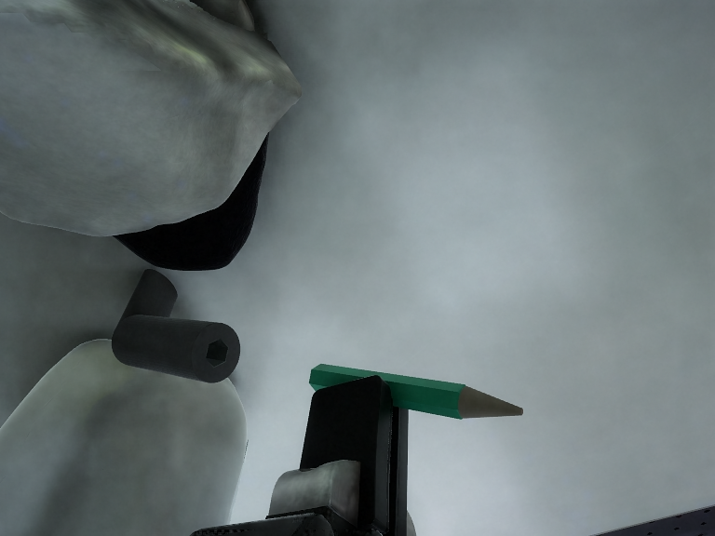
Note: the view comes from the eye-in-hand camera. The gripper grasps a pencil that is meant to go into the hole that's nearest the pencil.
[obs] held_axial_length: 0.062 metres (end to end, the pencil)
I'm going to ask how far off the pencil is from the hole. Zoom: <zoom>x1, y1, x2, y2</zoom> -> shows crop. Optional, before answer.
<zoom>160, 280, 350, 470</zoom>
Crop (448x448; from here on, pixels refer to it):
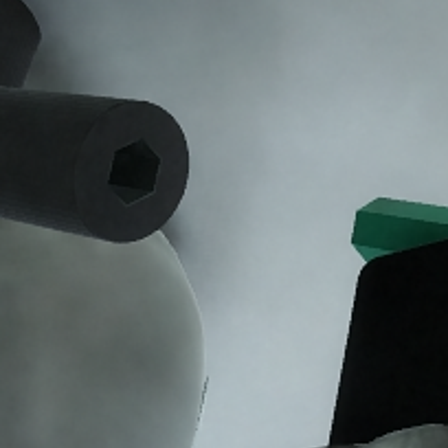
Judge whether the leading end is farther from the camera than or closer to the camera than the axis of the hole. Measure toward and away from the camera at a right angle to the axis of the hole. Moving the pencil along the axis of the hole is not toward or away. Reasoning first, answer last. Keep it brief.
Leading end at [370, 229], hole at [134, 171]
Gap along the axis ≈ 34.8 mm
Pushed straight in, it lands at [190, 198]
Its miss has a component of 60.9 px farther from the camera
Scale that way ≈ 5.53 px/mm
Offset = 60.9 / 5.53 = 11.0 mm
Final answer: Farther
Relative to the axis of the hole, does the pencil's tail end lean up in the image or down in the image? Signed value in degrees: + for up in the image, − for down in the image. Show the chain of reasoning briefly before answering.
Leading end at [370, 229]
10 mm back along its center line: [431, 239]
If it were straight, that would be at [431, 239]
The difference has a component of 0.2 px up in the image
At about 8.35 px/mm, that's 0.2 / 8.35 = 0.0 mm
Its tail end leans asin(0.0 / 10) = 0° that way
Final answer: 0
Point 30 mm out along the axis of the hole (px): [287, 195]
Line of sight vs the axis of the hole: 38°
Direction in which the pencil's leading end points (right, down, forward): [-0.80, 0.01, 0.60]
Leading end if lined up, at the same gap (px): [315, 200]
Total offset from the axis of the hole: 11.3 mm
